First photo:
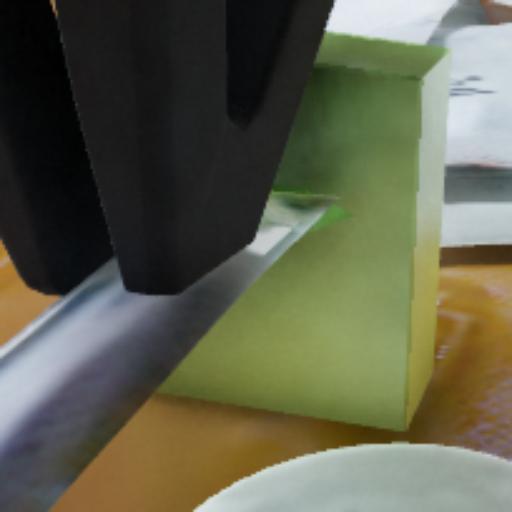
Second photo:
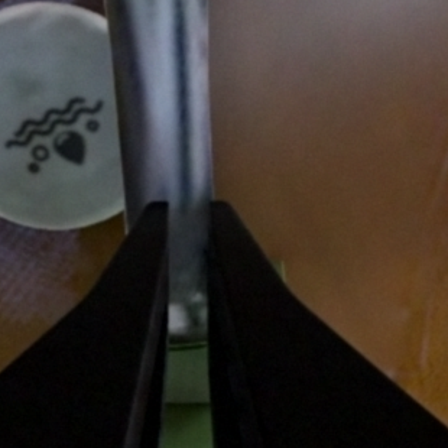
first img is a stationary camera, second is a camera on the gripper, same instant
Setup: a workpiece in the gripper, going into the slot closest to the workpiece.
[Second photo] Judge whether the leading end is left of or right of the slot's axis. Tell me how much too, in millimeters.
Right, 0.4 mm

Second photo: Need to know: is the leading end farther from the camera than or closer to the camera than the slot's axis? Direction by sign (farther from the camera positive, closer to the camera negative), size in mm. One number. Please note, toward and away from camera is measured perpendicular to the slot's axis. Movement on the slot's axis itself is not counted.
-2.1

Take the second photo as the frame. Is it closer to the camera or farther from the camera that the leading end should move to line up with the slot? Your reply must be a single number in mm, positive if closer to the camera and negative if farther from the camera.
-2.1

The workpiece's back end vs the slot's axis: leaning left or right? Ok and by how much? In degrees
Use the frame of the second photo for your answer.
0°
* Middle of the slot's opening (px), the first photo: (270, 208)
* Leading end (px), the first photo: (263, 189)
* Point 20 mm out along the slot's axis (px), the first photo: (189, 286)
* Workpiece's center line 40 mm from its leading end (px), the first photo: (60, 379)
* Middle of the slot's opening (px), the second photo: (176, 341)
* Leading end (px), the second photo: (179, 348)
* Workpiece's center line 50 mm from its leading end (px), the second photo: (161, 70)
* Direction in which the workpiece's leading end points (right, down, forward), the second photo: [0.05, 0.95, 0.30]
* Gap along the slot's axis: 0.2 mm
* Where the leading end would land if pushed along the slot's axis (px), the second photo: (179, 349)
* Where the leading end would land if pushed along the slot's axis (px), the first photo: (264, 189)

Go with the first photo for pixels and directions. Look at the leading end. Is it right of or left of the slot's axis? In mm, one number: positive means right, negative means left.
-0.3

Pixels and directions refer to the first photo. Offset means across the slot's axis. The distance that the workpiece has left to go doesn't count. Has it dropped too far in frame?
No

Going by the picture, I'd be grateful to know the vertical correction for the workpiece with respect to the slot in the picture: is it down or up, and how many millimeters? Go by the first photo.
Down, 2.1 mm
